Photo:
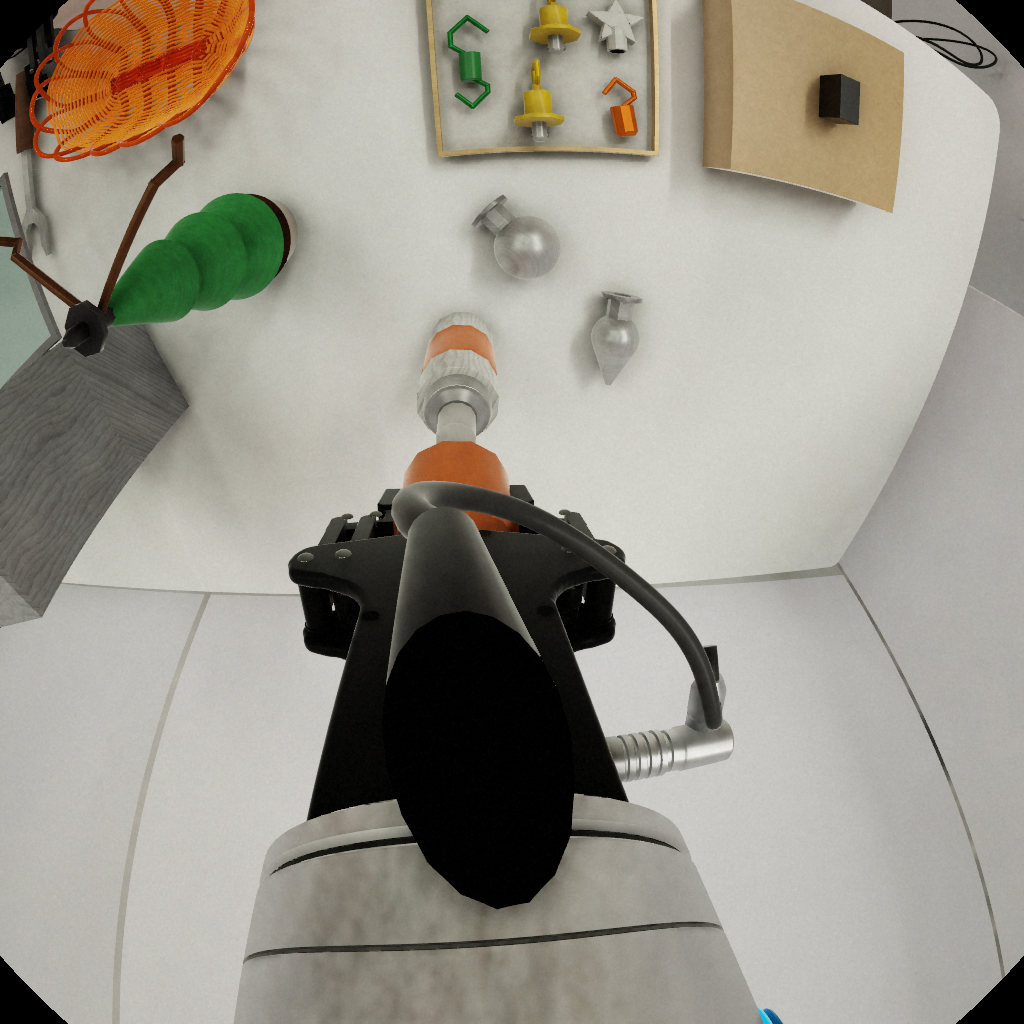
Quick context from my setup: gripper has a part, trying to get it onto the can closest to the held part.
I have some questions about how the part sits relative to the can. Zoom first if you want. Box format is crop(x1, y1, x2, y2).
crop(380, 380, 550, 550)
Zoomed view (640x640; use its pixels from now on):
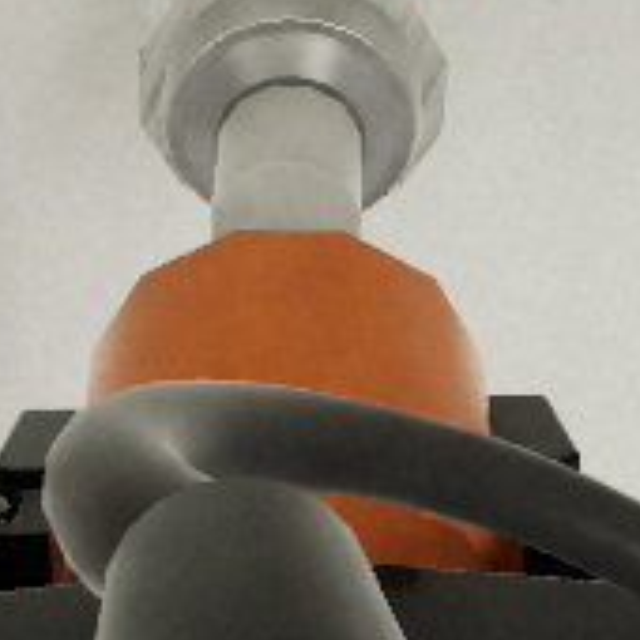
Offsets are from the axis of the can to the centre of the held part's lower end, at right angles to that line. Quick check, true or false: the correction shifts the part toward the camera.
True
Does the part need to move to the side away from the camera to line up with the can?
No
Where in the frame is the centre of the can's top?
(286, 227)
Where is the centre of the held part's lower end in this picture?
(286, 389)
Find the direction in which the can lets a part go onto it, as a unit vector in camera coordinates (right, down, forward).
[-0.07, -0.66, 0.74]
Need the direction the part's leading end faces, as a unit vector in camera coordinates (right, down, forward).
[-0.10, -0.66, 0.74]
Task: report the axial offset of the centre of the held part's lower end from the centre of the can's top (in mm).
26.6 mm
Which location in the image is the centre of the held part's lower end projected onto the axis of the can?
(280, 360)
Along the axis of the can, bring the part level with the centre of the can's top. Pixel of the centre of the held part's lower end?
(290, 255)
